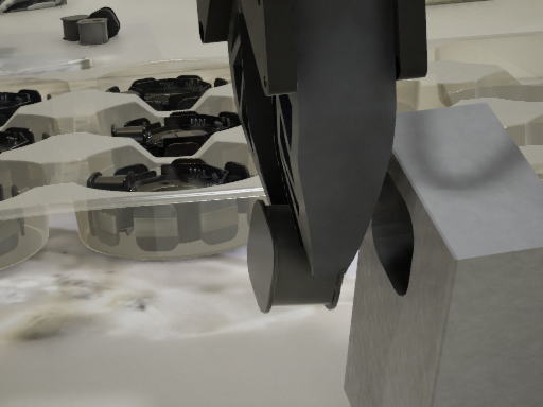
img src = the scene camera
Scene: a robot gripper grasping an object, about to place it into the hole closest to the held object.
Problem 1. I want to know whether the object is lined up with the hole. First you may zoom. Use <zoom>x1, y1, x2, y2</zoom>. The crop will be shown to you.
<zoom>190, 97, 500, 407</zoom>
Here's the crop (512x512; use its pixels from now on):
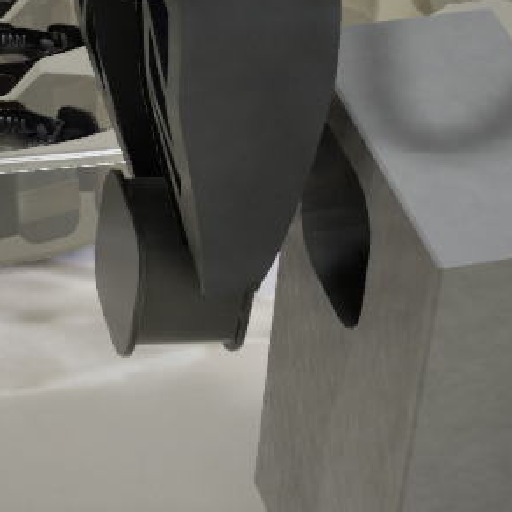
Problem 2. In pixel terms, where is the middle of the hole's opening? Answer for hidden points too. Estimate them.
(334, 223)
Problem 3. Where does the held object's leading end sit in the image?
(237, 257)
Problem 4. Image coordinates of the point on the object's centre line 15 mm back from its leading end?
(150, 261)
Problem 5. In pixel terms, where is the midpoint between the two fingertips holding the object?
(171, 276)
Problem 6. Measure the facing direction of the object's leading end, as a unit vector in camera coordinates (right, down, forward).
[0.97, -0.04, 0.25]
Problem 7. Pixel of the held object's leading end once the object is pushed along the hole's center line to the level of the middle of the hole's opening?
(317, 245)
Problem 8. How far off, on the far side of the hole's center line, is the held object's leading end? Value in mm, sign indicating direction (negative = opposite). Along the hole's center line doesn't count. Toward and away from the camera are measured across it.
10.6
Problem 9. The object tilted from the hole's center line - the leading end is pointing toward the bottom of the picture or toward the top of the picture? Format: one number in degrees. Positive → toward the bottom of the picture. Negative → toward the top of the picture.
6
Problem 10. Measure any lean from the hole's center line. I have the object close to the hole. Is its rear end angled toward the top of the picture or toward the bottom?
Top
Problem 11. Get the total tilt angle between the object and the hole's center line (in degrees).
6
